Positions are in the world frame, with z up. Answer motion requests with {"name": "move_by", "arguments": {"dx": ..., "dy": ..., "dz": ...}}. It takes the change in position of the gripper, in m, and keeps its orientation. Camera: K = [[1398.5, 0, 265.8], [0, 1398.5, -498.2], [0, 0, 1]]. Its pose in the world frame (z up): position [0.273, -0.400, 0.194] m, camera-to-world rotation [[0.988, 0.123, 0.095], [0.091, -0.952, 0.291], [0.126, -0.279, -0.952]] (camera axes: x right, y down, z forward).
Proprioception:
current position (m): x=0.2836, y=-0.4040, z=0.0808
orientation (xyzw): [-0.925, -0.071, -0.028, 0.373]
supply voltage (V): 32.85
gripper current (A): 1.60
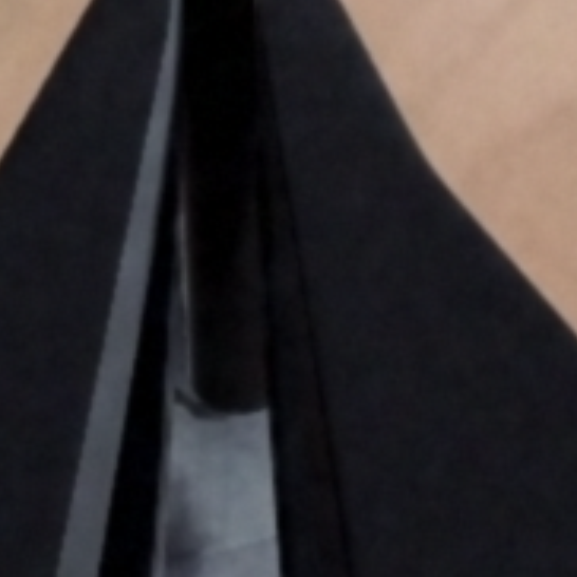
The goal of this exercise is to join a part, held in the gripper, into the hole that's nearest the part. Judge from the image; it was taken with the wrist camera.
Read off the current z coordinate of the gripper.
0.0808 m
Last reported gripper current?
1.60 A
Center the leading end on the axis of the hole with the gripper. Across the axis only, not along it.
{"name": "move_by", "arguments": {"dx": -0.0002, "dy": 0.0023, "dz": -0.0038}}
